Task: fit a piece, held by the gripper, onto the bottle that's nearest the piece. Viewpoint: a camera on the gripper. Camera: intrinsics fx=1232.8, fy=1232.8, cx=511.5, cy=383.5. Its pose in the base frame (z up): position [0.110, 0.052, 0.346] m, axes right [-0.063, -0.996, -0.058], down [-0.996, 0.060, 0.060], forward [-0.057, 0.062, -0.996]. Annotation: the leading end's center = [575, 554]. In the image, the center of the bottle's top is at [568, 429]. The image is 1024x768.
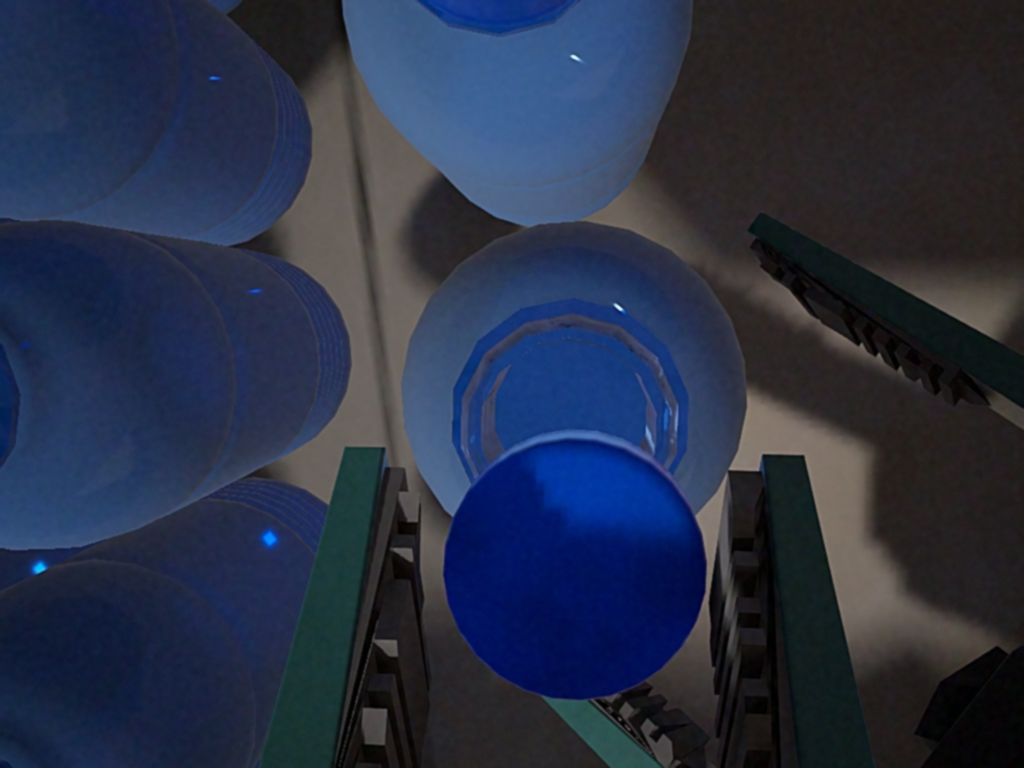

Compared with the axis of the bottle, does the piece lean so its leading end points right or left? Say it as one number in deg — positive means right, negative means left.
0
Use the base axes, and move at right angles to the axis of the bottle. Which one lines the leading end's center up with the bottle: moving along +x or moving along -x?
+x
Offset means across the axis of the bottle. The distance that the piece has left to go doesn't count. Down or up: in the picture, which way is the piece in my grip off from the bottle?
down
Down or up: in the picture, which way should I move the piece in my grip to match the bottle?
up
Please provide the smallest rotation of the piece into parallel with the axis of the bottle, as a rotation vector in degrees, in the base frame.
[0, -4, 0]
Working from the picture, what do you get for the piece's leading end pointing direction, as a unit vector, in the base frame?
[-0.07, 0.00, -1.00]
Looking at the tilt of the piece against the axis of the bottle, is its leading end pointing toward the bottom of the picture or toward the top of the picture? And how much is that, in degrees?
4° down
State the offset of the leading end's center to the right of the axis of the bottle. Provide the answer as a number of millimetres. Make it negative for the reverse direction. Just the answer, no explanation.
1
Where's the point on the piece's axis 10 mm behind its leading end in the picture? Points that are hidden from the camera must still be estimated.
[574, 566]
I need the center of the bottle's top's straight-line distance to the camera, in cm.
14.6 cm
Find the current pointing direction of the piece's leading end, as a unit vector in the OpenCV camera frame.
[0.06, 0.01, 1.00]
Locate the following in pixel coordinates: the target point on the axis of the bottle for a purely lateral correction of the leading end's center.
[568, 432]
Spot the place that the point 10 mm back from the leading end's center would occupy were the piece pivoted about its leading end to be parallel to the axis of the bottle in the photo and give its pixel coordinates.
[574, 572]
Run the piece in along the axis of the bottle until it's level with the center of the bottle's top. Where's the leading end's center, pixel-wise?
[575, 549]
